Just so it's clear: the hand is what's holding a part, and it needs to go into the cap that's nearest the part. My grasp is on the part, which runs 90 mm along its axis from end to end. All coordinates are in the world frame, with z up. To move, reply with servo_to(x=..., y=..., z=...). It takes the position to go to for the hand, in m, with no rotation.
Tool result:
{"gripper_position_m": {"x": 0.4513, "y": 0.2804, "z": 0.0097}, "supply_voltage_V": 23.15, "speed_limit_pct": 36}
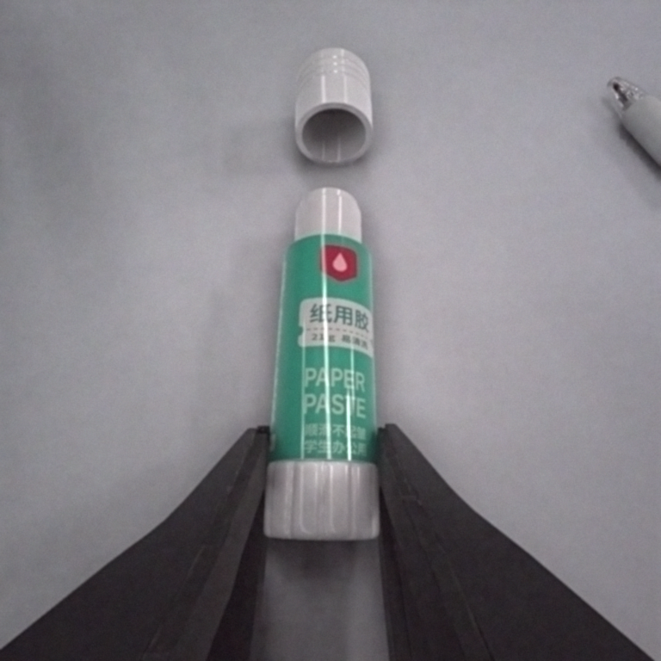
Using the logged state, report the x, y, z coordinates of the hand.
{"x": 0.4513, "y": 0.2804, "z": 0.0097}
